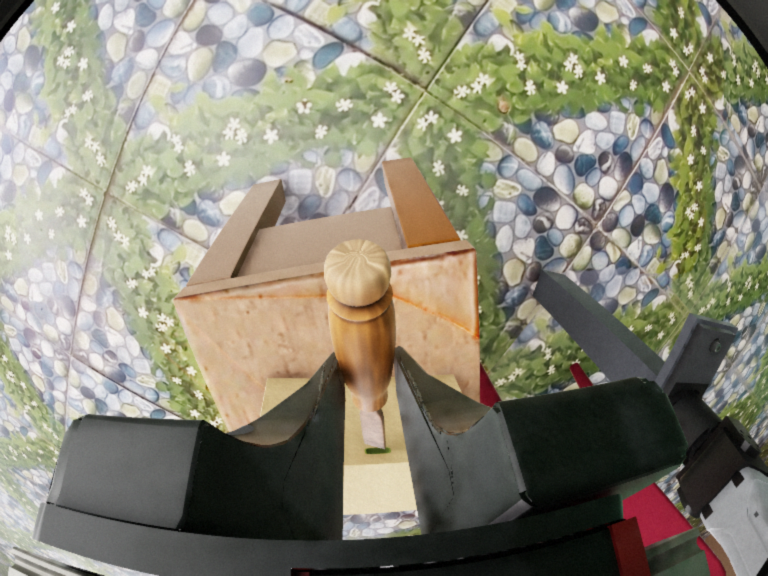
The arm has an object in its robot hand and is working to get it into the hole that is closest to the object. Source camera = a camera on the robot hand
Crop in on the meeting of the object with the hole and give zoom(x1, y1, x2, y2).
zoom(320, 390, 420, 490)
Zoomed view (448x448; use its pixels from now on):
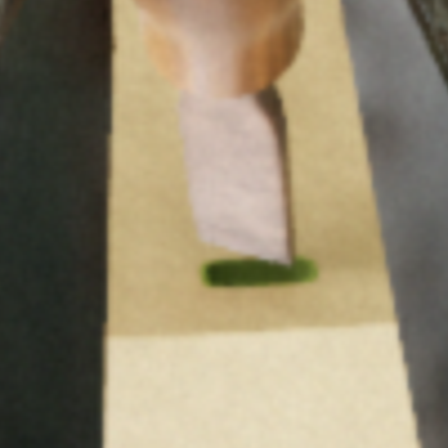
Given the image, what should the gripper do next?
Tilt the object's tail end 3° right and 26° away from the camera, pivoting on its leading end. Turn it 24° counterclockwise, as seen from its tail end. Move the object 1.8 mm right and 0.5 mm away from the camera. Then slide it straight in.
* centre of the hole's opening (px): x=258, y=272
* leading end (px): x=247, y=251
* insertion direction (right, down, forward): [-0.06, 0.92, 0.40]
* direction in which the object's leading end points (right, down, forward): [0.01, 0.65, 0.76]
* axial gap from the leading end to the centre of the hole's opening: 4.4 mm
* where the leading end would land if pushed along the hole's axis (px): x=245, y=274
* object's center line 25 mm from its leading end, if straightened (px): x=256, y=114
